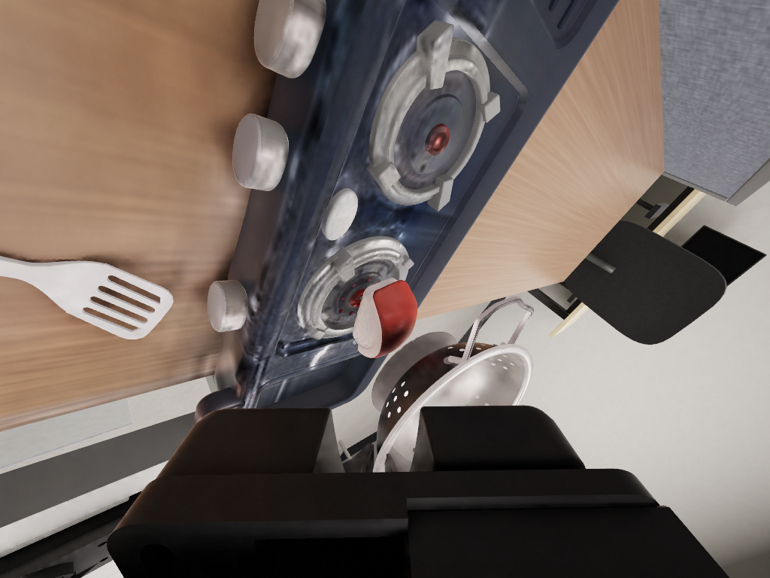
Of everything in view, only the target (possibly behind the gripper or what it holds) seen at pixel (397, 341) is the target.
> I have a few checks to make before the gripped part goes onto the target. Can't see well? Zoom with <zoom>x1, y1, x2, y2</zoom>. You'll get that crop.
<zoom>340, 310, 460, 430</zoom>
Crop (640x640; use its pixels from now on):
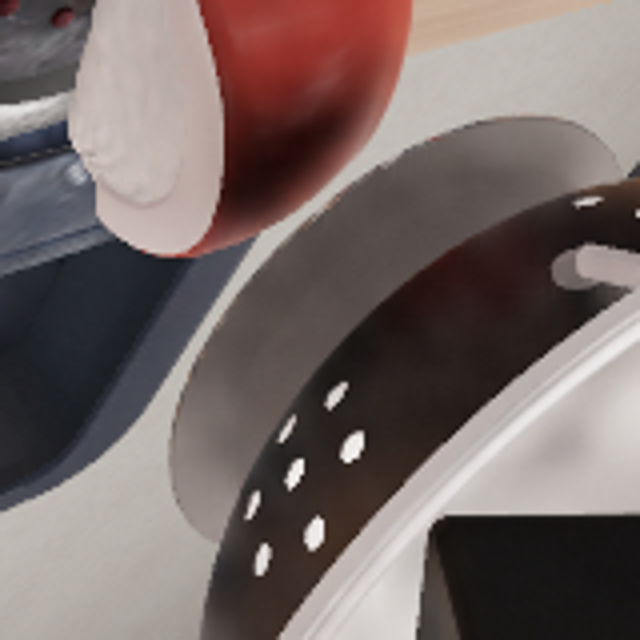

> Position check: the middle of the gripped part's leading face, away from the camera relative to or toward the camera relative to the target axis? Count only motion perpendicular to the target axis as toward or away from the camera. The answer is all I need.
Away

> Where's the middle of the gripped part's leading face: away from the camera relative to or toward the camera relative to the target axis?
Away

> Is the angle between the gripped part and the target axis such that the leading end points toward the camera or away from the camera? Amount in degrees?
Away, 16°

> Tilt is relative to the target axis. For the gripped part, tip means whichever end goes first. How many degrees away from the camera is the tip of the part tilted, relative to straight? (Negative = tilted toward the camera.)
16°

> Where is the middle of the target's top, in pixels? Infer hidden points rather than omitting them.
(305, 170)

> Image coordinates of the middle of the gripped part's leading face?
(408, 339)

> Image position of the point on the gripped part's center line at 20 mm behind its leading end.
(524, 477)

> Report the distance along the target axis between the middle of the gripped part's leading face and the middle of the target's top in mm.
20.1 mm

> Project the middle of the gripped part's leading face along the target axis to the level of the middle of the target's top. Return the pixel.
(297, 203)

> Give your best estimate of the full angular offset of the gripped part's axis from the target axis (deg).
16°
